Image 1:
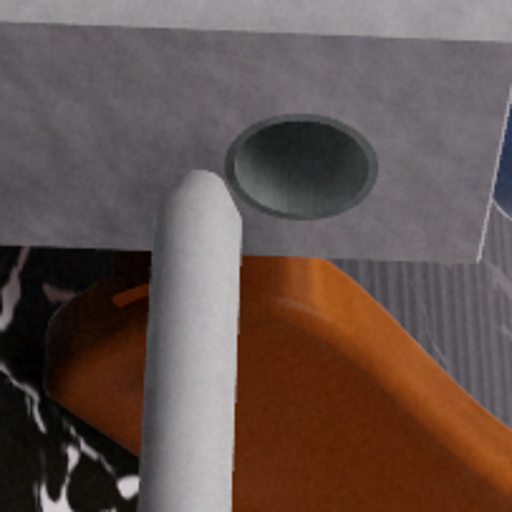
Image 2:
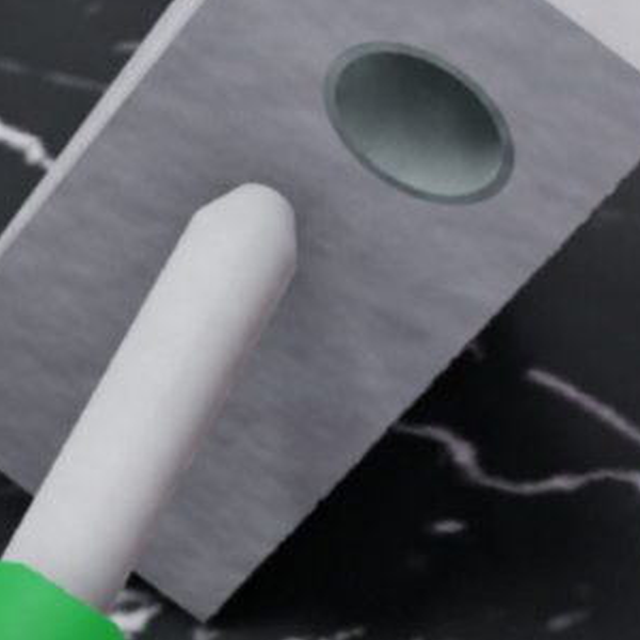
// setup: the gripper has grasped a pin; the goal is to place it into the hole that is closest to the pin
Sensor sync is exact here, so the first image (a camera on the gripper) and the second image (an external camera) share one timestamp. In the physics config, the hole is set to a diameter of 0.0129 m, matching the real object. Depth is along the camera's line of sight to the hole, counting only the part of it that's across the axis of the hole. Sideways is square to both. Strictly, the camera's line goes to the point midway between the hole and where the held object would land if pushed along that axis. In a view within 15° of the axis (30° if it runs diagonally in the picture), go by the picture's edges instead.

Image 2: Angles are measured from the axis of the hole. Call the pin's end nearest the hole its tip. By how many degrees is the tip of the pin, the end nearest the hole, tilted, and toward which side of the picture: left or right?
5° to the left

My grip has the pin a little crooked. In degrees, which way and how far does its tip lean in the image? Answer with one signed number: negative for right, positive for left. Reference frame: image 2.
5°

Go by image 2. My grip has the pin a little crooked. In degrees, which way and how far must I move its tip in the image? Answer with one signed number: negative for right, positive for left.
-5°

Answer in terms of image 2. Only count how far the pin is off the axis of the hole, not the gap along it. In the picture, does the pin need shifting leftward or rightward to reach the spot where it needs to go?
It needs shifting rightward.

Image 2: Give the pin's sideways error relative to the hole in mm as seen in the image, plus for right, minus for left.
-6 mm

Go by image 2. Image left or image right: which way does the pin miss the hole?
Image left

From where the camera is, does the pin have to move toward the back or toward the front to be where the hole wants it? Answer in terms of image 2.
front

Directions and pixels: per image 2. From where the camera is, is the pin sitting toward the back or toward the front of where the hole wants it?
back

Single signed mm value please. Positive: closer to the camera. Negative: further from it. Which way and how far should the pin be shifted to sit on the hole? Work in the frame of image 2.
9
